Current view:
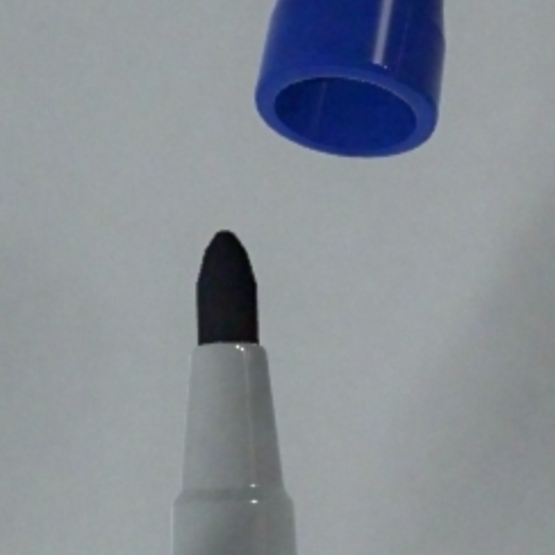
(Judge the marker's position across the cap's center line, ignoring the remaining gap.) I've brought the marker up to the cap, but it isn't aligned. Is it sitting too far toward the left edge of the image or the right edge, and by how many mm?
The left edge, 8 mm
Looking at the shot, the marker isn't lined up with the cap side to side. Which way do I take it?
Right
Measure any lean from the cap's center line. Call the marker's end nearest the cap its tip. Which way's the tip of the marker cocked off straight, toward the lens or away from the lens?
Toward
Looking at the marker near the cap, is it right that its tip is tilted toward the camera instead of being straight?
Yes
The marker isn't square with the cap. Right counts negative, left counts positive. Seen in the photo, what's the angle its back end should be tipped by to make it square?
11°
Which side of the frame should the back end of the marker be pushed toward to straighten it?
Left
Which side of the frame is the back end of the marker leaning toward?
Right
